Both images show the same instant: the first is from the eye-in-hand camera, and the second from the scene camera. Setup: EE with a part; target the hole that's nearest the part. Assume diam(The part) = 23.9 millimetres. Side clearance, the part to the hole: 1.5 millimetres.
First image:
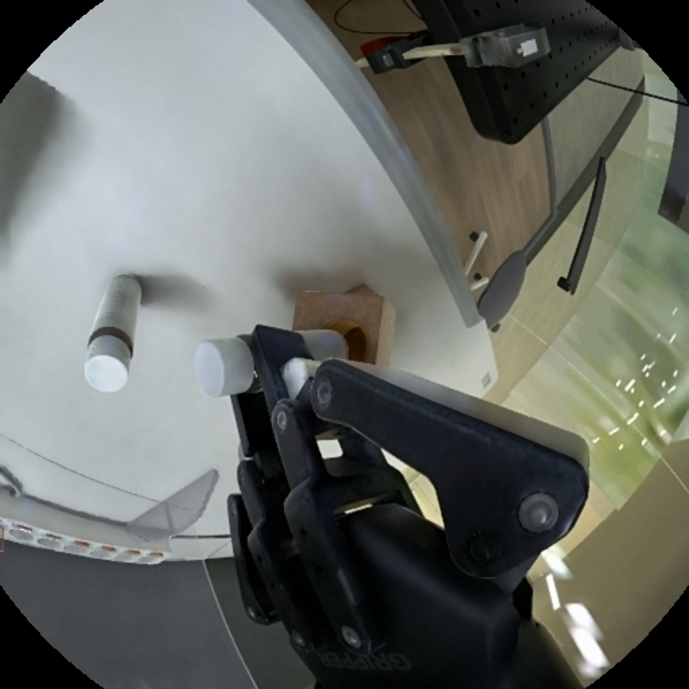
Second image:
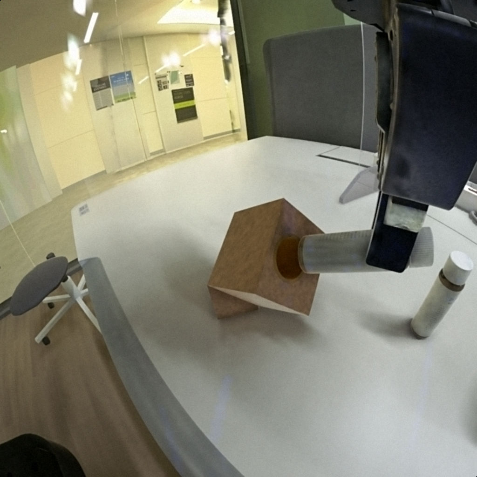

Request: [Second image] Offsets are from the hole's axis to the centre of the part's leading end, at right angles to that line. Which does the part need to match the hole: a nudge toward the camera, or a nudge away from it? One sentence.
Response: It needs a nudge toward the camera.
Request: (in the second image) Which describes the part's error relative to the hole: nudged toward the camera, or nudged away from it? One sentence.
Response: It's nudged away from the camera.
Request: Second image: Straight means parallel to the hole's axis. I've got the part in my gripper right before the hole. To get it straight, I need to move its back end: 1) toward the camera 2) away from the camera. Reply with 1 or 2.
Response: 1
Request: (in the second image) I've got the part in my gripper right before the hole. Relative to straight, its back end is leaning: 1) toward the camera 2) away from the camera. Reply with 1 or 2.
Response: 2
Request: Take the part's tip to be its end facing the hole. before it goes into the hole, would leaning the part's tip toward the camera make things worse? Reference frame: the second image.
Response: yes
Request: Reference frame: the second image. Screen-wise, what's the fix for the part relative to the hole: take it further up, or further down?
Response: Take it further down on the screen.
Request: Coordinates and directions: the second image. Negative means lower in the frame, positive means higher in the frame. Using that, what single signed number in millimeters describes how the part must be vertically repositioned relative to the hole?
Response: -2 mm
